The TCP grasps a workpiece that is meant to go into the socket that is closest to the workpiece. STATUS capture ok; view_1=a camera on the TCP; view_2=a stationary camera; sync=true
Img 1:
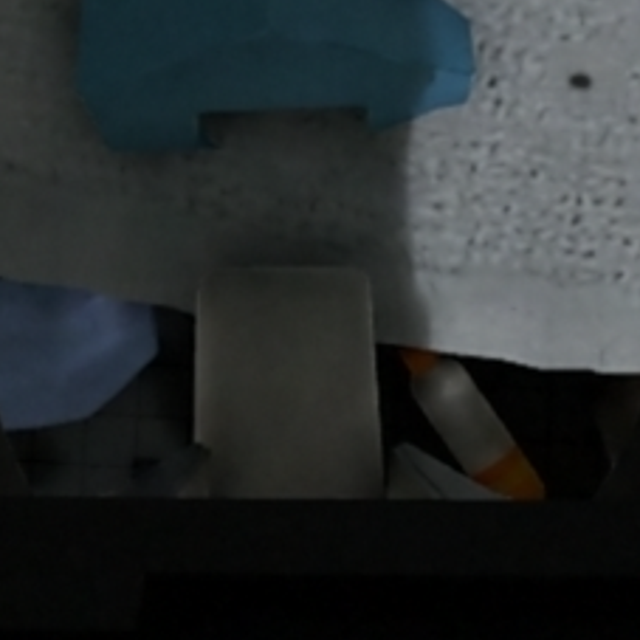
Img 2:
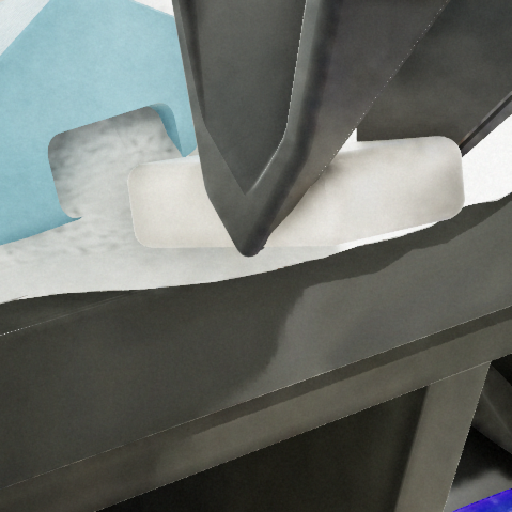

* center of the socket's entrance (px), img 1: [281, 127]
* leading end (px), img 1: [281, 274]
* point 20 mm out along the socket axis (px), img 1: [284, 252]
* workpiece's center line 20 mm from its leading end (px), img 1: [287, 411]
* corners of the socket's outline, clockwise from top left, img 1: [187, 112], [370, 104], [368, 141], [199, 148]
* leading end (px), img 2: [188, 195]
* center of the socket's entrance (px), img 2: [118, 159]
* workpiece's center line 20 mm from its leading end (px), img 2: [263, 192]
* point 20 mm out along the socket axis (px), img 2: [177, 158]
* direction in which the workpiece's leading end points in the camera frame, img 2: [-0.49, -0.07, 0.87]
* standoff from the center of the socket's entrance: 22 mm
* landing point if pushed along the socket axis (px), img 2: [123, 193]
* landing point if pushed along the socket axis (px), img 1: [278, 142]
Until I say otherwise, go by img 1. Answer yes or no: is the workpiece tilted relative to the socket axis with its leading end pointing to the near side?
no
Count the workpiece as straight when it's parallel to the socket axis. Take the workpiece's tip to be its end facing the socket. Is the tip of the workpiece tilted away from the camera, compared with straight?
Yes
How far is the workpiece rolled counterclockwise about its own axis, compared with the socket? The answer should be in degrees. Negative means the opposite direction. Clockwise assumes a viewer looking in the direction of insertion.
-9
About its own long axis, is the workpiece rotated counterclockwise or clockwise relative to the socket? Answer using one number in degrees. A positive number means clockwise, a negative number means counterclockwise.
9
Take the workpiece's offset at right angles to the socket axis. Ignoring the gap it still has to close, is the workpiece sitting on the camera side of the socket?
No
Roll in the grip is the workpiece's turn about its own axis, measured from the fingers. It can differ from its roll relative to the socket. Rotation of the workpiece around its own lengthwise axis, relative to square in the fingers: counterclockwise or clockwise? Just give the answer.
clockwise
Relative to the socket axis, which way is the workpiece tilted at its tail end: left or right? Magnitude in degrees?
1° right
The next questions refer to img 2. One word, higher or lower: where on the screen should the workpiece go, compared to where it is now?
higher
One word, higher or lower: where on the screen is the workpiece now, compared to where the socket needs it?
lower
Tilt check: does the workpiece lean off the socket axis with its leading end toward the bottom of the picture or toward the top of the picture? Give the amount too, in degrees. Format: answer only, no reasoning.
2° down
